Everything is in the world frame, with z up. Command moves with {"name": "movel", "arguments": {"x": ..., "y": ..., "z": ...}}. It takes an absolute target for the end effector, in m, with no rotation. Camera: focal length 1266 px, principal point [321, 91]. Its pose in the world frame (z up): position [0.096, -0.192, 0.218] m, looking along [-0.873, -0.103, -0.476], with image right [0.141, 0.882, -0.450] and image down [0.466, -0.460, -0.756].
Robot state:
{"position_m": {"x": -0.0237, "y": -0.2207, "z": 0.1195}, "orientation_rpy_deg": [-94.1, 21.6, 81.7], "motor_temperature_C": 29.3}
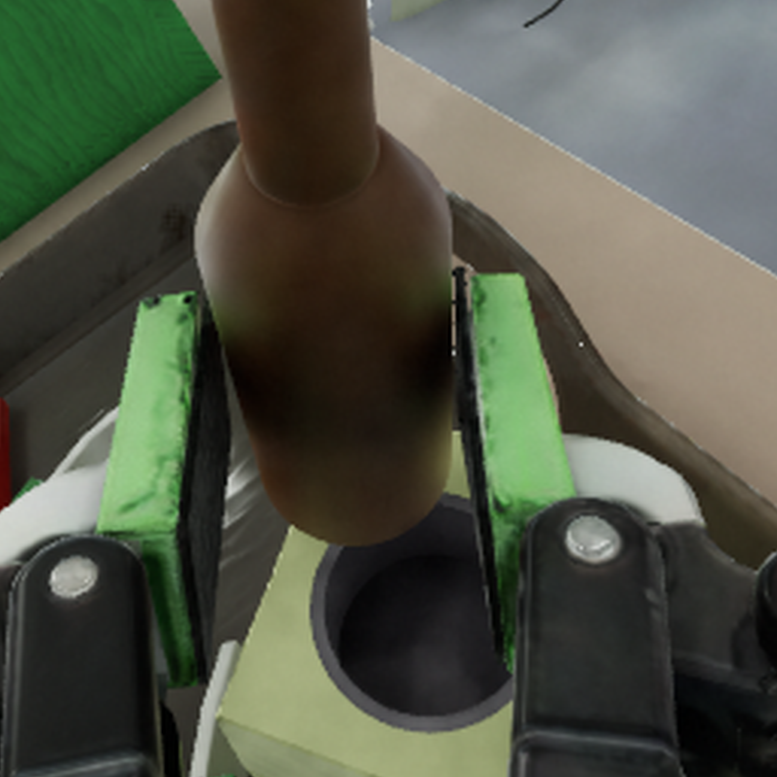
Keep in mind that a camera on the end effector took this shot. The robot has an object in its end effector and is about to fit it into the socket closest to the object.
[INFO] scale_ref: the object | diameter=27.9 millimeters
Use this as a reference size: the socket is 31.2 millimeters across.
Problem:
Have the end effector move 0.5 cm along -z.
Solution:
{"name": "movel", "arguments": {"x": -0.0237, "y": -0.2207, "z": 0.1145}}
